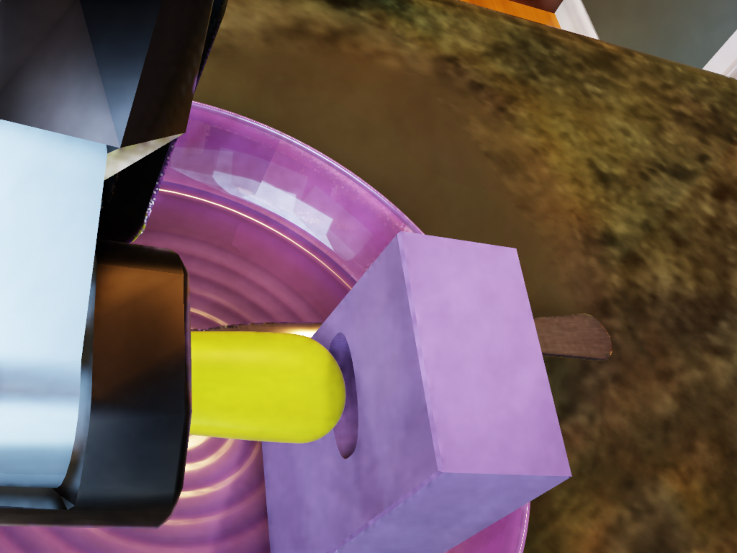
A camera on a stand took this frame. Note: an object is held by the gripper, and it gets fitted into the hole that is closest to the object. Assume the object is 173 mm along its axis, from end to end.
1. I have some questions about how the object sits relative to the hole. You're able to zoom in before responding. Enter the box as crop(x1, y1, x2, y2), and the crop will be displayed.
crop(160, 220, 450, 510)
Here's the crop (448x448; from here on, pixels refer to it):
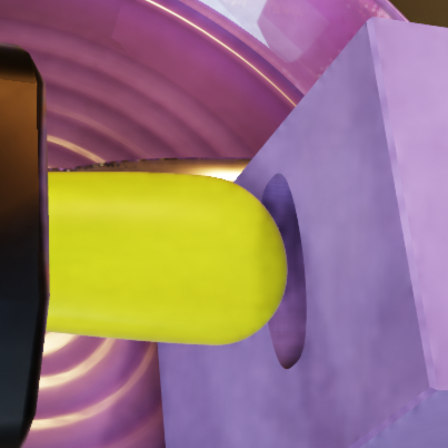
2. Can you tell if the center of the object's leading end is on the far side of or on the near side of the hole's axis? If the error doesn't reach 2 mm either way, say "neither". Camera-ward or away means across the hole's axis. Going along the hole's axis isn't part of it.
near side
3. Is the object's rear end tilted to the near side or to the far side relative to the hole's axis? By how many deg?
1° to the far side
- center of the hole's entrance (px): (282, 268)
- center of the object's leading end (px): (284, 261)
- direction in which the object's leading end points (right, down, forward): [0.91, 0.10, 0.41]
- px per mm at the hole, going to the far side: 3.1
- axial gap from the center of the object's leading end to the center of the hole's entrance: 1 mm
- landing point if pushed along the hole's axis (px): (293, 262)
